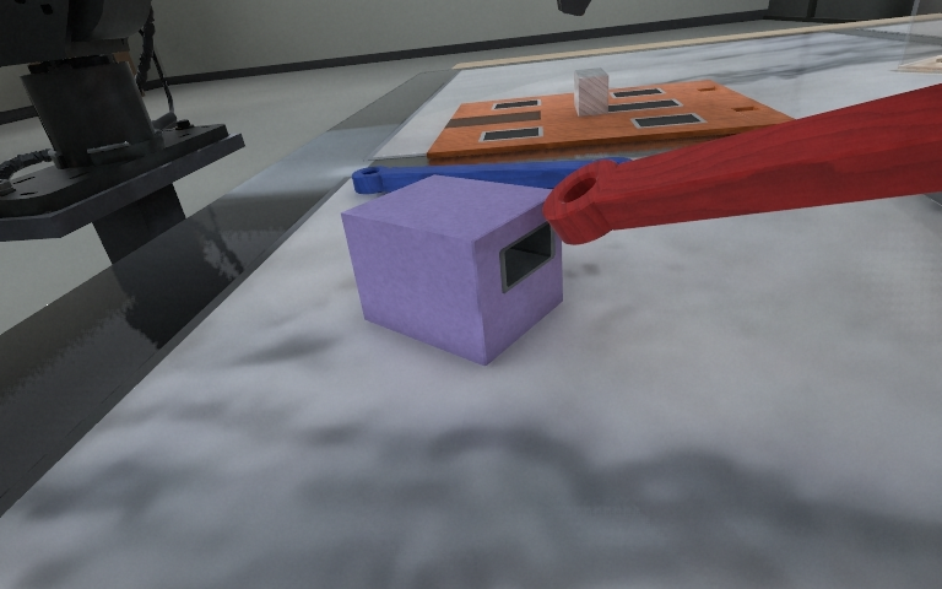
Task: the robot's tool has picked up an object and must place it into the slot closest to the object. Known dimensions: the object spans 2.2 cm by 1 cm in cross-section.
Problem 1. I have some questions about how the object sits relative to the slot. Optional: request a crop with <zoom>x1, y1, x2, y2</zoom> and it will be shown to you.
<zoom>400, 0, 850, 450</zoom>
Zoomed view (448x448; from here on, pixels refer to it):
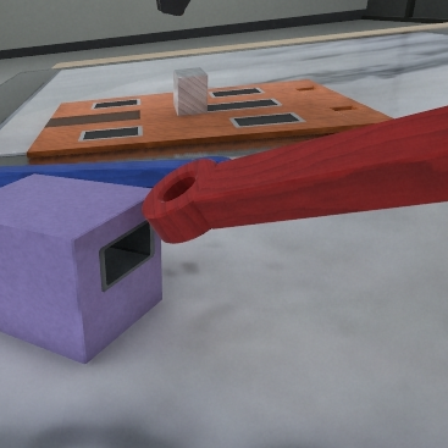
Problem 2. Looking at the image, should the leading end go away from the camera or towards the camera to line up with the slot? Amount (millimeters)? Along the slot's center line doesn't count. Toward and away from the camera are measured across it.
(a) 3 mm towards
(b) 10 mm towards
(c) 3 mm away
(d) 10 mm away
a
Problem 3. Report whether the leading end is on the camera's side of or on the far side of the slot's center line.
far side
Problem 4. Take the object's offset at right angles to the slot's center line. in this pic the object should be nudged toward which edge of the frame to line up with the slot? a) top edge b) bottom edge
b
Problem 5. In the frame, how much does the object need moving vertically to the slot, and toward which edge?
14 mm, toward the bottom edge
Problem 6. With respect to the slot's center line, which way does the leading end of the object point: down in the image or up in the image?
down
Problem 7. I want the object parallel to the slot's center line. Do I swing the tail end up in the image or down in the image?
down
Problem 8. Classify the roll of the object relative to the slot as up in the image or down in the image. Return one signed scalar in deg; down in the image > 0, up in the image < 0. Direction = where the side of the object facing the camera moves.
24
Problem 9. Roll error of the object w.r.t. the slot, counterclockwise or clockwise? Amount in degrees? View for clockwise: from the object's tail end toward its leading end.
counterclockwise, 24 degrees
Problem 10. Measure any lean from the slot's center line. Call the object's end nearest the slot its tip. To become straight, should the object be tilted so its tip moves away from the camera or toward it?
It should be tilted so its tip moves toward the camera.
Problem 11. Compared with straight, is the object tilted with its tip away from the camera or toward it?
It's tilted with its tip away from the camera.
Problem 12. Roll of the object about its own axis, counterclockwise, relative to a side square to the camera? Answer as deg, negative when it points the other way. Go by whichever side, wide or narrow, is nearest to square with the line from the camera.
35
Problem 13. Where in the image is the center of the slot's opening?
(129, 252)
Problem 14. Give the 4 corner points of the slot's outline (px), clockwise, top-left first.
(104, 250), (149, 221), (150, 255), (106, 286)
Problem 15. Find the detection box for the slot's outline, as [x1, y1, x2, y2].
[104, 221, 150, 286]
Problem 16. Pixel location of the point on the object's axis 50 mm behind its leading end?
(335, 173)
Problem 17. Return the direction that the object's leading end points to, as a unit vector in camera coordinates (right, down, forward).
[-0.56, -0.01, 0.83]
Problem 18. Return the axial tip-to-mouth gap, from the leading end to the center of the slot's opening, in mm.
4 mm
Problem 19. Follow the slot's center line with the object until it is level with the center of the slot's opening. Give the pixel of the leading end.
(144, 204)
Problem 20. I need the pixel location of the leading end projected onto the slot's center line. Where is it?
(141, 255)
